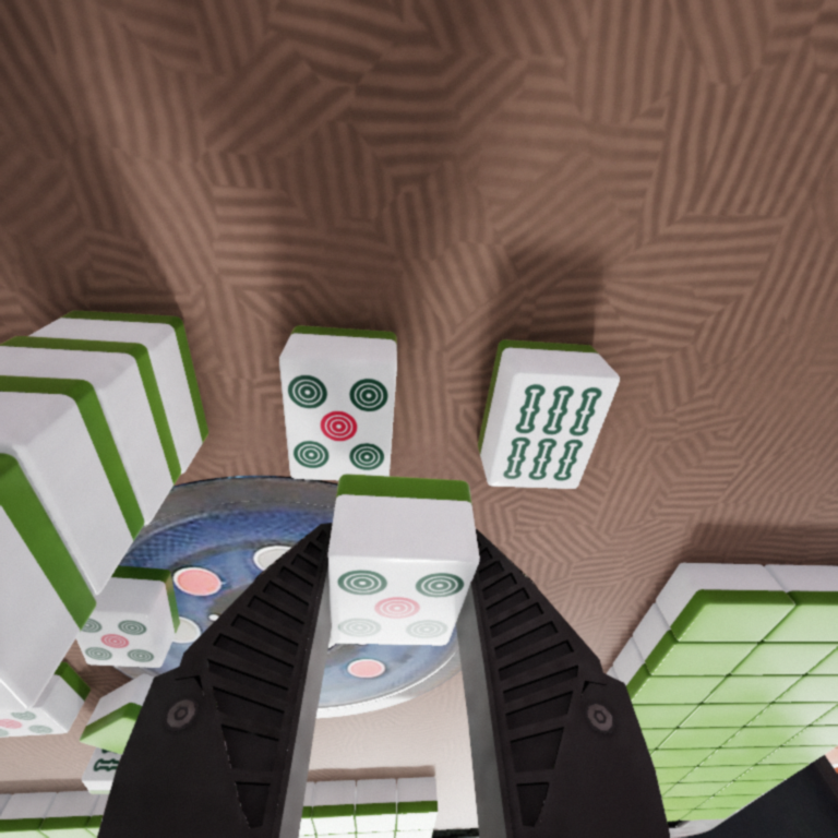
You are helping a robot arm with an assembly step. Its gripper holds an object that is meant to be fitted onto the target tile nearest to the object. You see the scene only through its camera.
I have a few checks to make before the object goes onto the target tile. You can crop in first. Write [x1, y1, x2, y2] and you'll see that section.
[200, 290, 610, 700]
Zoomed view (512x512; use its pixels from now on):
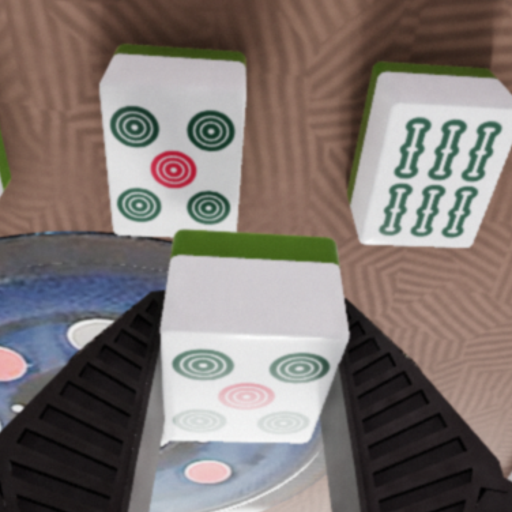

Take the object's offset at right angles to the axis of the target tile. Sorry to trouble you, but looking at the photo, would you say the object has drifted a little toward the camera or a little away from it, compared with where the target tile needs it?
away

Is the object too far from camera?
Yes

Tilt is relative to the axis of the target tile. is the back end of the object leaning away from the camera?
yes

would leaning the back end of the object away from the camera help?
no

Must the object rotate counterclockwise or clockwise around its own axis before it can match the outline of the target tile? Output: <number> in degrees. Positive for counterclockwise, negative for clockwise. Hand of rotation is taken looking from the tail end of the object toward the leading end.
1

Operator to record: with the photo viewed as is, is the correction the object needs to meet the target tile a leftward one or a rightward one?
Leftward

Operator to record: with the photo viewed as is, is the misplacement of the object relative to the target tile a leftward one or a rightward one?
Rightward

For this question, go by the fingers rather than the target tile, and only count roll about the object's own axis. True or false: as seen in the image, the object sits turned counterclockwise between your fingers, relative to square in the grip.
False
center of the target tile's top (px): (173, 170)
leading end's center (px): (247, 297)
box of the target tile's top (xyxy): [96, 81, 247, 242]
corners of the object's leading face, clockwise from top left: (174, 225), (337, 234), (303, 351), (175, 347)
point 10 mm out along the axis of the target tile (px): (169, 193)
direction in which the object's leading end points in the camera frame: [-0.03, -0.66, 0.76]
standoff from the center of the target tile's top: 26.4 mm
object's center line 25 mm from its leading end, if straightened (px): (248, 388)
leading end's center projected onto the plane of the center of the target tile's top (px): (246, 226)
